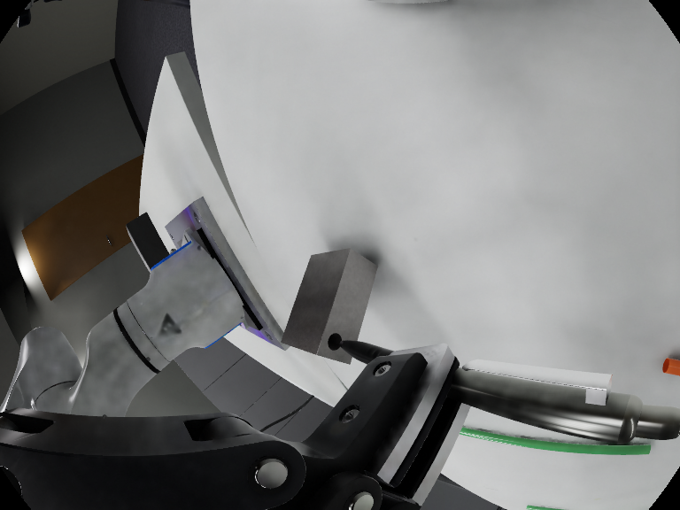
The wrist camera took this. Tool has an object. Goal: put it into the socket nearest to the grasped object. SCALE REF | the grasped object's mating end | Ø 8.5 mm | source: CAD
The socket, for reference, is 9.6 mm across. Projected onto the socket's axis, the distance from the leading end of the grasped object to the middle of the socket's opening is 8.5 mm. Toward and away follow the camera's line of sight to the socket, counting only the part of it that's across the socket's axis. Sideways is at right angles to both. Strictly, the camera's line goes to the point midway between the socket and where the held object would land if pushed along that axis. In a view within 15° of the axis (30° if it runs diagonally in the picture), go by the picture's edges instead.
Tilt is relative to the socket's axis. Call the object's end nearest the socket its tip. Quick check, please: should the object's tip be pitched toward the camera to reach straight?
Yes

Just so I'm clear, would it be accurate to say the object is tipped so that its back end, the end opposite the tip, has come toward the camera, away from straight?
Yes

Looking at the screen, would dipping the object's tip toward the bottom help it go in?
Yes

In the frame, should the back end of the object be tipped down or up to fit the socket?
up

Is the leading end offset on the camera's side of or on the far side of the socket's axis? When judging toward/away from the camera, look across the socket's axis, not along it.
camera's side

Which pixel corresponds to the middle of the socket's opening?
(334, 341)

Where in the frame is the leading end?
(342, 343)

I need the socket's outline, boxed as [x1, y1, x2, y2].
[327, 333, 341, 350]

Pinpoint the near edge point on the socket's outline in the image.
(328, 340)

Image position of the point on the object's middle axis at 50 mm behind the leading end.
(396, 364)

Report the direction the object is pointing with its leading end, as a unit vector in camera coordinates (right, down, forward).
[-0.37, 0.15, 0.92]

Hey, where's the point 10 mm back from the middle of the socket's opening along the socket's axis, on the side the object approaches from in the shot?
(347, 344)
